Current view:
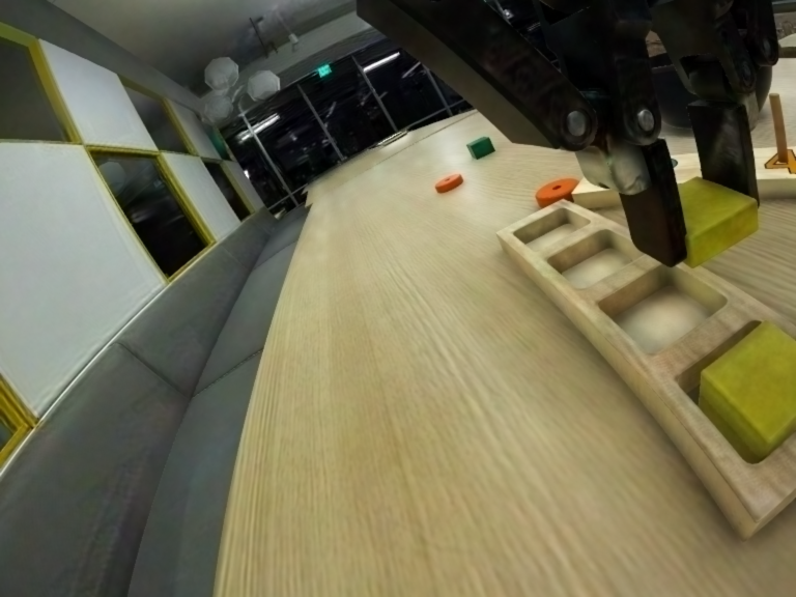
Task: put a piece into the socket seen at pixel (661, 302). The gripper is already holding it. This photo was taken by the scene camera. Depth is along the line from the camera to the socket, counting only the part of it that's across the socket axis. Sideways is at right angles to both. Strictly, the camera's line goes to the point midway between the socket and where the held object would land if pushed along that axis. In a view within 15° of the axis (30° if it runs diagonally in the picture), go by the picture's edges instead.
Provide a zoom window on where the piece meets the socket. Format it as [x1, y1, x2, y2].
[516, 140, 796, 420]
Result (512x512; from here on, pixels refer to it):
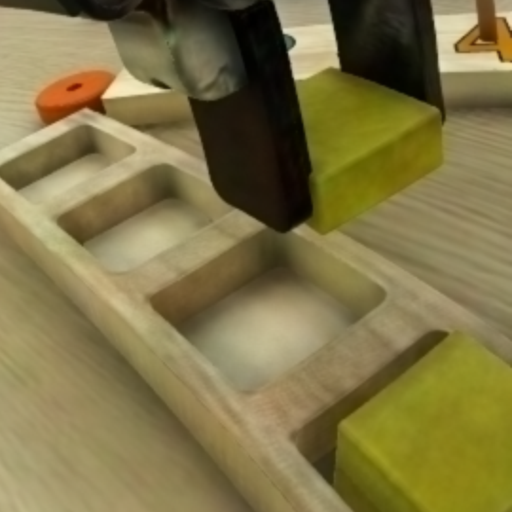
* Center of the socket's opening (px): (265, 296)
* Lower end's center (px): (333, 168)
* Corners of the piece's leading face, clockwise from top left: (225, 171), (339, 113), (446, 166), (322, 240)
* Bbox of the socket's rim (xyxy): [142, 220, 394, 397]
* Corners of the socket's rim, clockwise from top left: (142, 298), (276, 220), (394, 293), (245, 397)
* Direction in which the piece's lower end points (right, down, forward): [0.48, 0.78, 0.40]
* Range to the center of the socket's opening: 14.7 cm
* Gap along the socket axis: 25.3 mm
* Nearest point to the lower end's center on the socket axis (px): (249, 186)
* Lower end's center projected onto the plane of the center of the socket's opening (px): (342, 281)

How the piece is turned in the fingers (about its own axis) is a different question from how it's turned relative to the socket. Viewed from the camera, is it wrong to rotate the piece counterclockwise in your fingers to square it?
No

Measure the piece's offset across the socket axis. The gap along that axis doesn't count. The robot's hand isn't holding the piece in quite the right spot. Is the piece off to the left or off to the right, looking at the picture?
It's off to the right.

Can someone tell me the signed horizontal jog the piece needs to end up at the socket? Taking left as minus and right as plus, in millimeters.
-16.9 mm

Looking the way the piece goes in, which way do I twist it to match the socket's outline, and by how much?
Counterclockwise, 6.1°

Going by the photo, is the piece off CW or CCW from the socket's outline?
It's off 6.1° CW.
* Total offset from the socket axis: 17.1 mm
